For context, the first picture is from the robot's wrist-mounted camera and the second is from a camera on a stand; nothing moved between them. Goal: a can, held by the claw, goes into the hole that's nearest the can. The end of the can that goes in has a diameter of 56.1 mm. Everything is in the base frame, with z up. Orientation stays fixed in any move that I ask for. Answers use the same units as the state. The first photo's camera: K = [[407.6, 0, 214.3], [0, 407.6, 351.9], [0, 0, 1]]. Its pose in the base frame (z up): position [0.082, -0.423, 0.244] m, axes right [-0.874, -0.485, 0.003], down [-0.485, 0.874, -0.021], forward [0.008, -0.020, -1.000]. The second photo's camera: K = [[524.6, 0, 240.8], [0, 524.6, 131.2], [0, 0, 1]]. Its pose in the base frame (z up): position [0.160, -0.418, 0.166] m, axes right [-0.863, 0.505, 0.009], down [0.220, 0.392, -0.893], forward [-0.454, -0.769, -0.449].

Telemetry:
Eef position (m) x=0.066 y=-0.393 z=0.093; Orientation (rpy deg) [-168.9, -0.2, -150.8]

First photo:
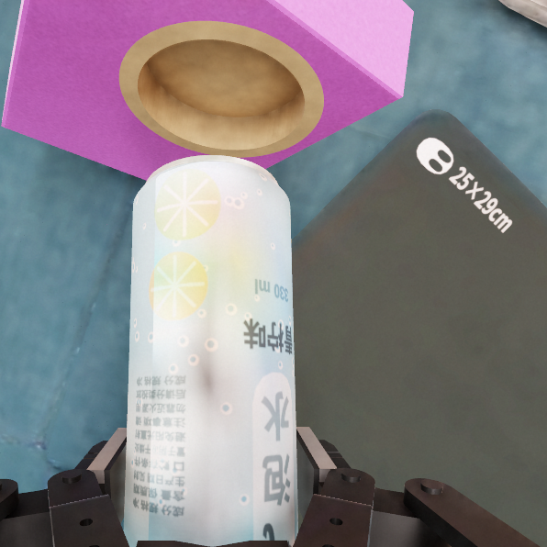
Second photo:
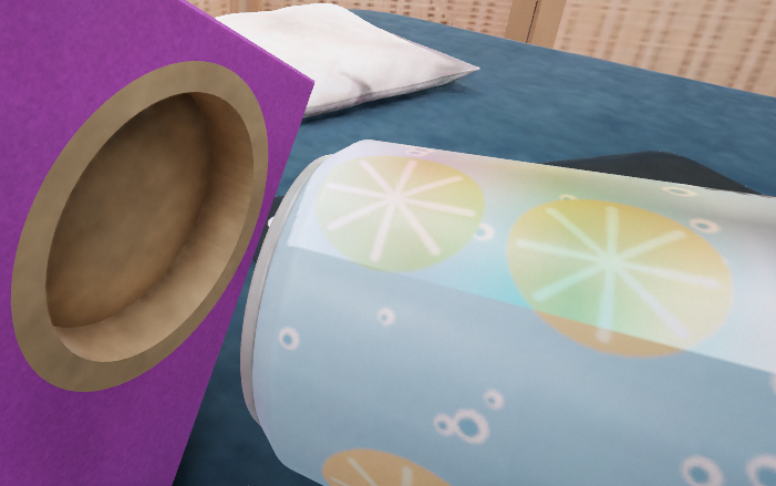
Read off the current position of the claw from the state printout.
x=0.066 y=-0.393 z=0.093

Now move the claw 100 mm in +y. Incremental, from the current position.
x=0.000 y=0.100 z=0.000
